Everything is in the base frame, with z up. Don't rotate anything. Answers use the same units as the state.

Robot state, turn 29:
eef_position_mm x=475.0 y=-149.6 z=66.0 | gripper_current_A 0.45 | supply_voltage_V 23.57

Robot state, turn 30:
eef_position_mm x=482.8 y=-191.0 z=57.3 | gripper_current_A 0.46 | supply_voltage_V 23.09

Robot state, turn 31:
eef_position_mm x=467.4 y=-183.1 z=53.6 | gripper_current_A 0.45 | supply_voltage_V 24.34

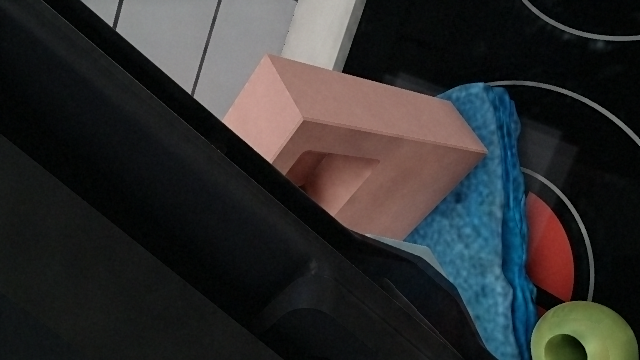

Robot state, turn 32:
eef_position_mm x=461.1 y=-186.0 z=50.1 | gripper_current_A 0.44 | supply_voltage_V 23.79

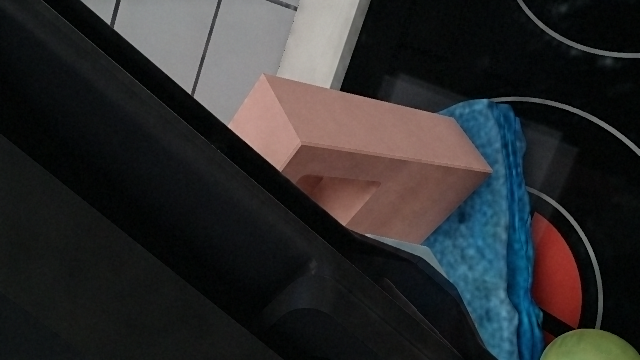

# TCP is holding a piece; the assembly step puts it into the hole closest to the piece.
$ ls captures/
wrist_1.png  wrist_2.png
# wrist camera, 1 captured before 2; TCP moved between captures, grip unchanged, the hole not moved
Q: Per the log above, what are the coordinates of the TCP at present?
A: x=461.1 y=-186.0 z=50.1
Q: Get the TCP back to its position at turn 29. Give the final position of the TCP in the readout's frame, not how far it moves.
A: x=475.0 y=-149.6 z=66.0
